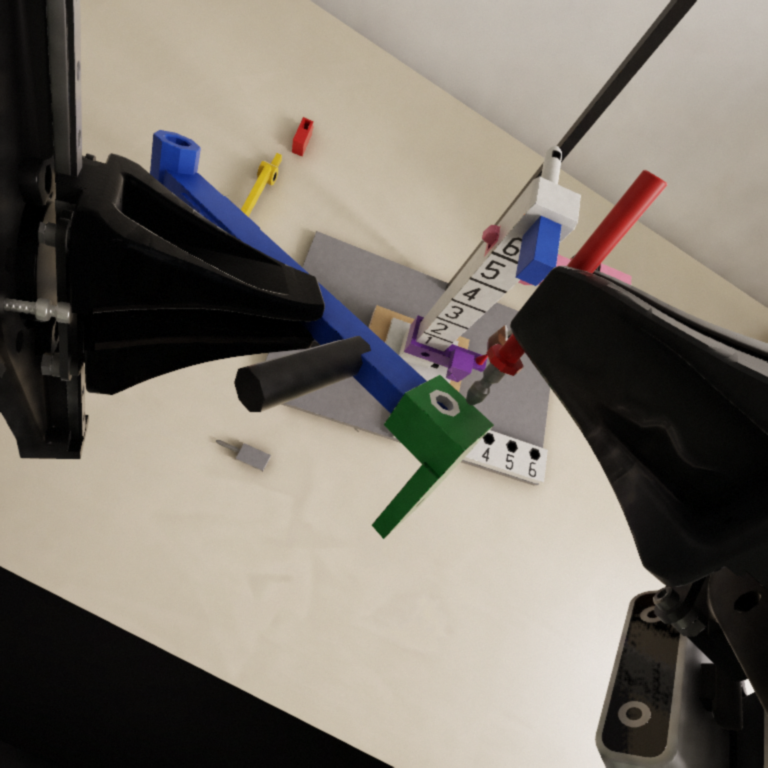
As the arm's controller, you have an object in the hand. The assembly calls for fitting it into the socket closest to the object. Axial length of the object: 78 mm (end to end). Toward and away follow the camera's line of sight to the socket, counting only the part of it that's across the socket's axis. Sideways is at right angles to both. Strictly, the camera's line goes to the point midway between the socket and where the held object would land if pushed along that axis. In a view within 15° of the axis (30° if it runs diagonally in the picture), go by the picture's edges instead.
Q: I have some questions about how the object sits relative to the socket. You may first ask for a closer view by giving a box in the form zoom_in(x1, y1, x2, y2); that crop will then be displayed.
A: zoom_in(400, 320, 520, 440)
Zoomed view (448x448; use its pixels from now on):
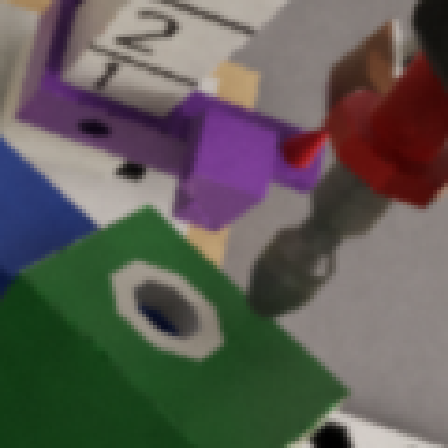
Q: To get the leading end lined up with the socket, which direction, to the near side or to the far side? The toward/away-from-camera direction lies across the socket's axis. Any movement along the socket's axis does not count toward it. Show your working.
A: Leading end at (259, 307), socket at (166, 310)
Gap along the axis ≈ 3.0 mm
Pushed straight in, it lands at (242, 329)
Its miss has a component of 31.5 px to the far side
Scale that way ≈ 6.0 px/mm
Offset = 31.5 / 6.0 = 5.2 mm
So: Near side
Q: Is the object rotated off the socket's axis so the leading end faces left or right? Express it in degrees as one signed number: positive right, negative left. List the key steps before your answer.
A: Leading end at (259, 307)
20 mm back along its center line: (391, 148)
If it were straight, that would be at (392, 148)
The difference has a component of 1.0 px left
At about 12.3 px/mm, that's 1.0 / 12.3 = 0.1 mm
Its rear end leans asin(0.1 / 20) = 0° that way
So: 0
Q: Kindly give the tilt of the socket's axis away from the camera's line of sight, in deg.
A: 57°
